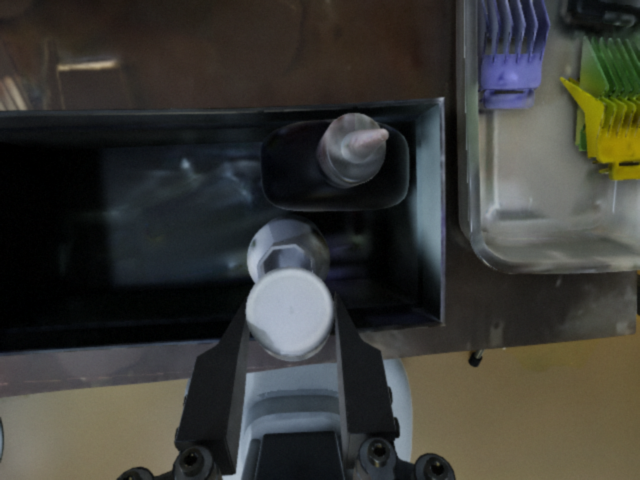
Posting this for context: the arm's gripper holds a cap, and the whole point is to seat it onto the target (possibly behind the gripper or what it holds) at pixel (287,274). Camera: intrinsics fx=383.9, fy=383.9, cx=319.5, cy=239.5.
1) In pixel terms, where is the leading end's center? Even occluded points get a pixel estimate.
[292, 319]
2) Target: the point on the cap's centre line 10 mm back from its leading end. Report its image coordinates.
[291, 314]
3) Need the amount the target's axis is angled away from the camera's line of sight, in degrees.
12
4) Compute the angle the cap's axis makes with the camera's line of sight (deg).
9
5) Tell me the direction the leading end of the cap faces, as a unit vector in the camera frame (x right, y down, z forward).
[-0.05, 0.36, 0.93]
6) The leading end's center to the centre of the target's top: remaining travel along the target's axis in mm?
Can't tell exactly when looking along the axis: about 10 to 28 mm. A look from the side would help.
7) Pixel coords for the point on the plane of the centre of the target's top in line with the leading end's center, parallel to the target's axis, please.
[292, 306]
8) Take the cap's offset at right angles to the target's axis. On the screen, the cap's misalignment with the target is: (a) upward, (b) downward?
(b) downward
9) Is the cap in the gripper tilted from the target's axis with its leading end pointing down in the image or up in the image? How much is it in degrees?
28° down
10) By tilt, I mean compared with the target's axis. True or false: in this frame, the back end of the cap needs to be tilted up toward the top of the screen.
False
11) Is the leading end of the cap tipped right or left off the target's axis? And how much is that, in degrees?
0°
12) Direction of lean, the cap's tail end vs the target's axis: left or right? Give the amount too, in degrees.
0°
